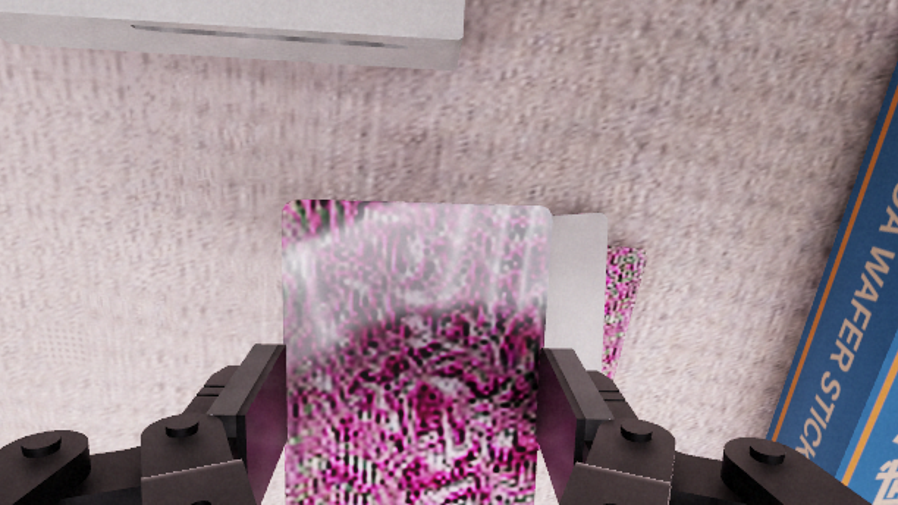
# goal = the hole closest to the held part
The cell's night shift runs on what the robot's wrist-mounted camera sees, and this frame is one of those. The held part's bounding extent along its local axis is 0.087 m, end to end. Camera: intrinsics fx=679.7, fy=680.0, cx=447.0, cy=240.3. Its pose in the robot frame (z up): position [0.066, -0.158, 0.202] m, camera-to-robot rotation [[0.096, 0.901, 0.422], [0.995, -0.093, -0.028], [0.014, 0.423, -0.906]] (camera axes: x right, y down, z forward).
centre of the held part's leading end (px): (418, 202)
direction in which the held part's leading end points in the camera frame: [0.03, -0.98, -0.20]
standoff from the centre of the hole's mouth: 35.0 mm
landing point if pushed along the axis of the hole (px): (427, 36)

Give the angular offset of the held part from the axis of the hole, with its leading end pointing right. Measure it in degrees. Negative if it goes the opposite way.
-3

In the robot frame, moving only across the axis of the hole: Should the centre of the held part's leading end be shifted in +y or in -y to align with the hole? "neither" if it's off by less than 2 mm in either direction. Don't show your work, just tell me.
-y

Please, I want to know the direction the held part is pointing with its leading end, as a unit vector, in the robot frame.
[-0.96, 0.13, -0.23]

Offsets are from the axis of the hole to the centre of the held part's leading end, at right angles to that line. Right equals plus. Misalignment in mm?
32.7 mm

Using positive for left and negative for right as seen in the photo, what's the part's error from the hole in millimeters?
-32.7 mm

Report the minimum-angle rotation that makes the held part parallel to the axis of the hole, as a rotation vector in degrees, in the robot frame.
[-1, -13, -1]

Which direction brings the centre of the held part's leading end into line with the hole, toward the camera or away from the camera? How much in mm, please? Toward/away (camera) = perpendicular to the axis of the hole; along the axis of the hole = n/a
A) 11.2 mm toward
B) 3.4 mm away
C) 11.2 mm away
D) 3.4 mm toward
C

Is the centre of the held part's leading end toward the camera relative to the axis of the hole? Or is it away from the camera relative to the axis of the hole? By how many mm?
11.2 mm toward

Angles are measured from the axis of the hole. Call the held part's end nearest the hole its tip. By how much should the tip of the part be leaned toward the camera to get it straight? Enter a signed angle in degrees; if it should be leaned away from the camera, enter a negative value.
-13°

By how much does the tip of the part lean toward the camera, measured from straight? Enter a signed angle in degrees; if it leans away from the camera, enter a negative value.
13°

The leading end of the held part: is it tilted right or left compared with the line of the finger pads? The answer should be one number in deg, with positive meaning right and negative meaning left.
0

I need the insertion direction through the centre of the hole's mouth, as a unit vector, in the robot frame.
[-0.89, 0.14, -0.44]
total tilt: 13°
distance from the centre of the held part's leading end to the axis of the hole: 34.6 mm
